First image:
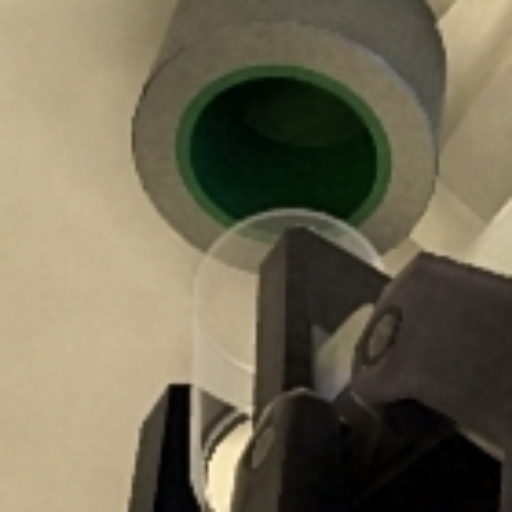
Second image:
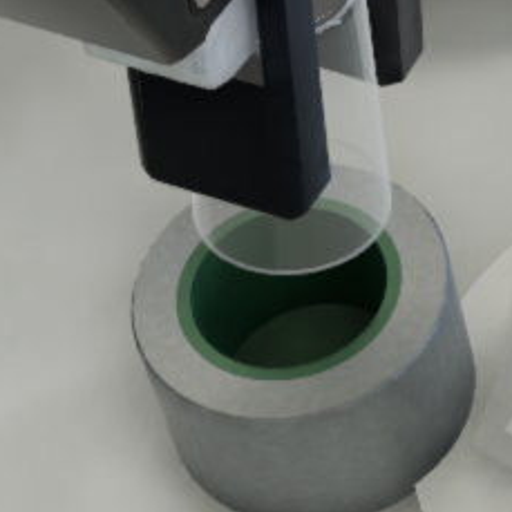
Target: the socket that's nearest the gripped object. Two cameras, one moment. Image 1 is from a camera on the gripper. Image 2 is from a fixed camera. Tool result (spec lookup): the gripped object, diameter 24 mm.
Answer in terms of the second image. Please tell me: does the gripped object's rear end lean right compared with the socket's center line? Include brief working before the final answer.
Leading end at (291, 205)
10 mm back along its center line: (286, 143)
If it were straight, that would be at (276, 153)
The difference has a component of 12.4 px right
At about 8.47 px/mm, that's 12.4 / 8.47 = 1.5 mm
Its rear end leans asin(1.5 / 10) = 9° that way, so its leading end points left
=> yes

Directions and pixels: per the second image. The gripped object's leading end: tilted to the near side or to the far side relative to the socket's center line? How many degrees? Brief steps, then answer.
If it were straight, the gripped object would be seen about 40° from end-on
It's seen about 47° from end-on
Its rear end leans 47 - 40 = 7° to the far side, so its leading end points to the near side
=> near side, 7°

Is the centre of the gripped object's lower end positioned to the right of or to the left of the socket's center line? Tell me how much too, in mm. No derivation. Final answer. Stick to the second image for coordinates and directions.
right, 3.4 mm

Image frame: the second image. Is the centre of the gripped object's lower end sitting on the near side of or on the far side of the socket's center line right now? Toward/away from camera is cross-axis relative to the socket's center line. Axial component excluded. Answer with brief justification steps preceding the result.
The second image: leading end at (291, 205), socket at (288, 286)
The first image: leading end at (291, 295), socket at (282, 157)
Let g be the gap along the axis, d the offset away from the second image's camera, and s the offset to the right in the second image
s ≈ 3.4 mm
In the second image it looks 9.2 mm out along the axis: 0.62 g + 0.78 d = 9.2
In the first image it looks 16.0 mm out along the axis: 0.59 g - 0.76 d - 0.27 s = 16.0
Solving: g = 21.7 mm, d = -5.4 mm
=> near side
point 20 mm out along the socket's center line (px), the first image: (259, 252)
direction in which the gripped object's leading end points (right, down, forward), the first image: [-0.02, -0.31, 0.95]
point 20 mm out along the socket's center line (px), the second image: (257, 189)
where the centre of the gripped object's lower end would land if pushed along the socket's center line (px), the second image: (323, 311)
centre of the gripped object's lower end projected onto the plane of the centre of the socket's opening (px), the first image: (313, 190)

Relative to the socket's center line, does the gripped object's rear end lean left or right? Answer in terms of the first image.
right
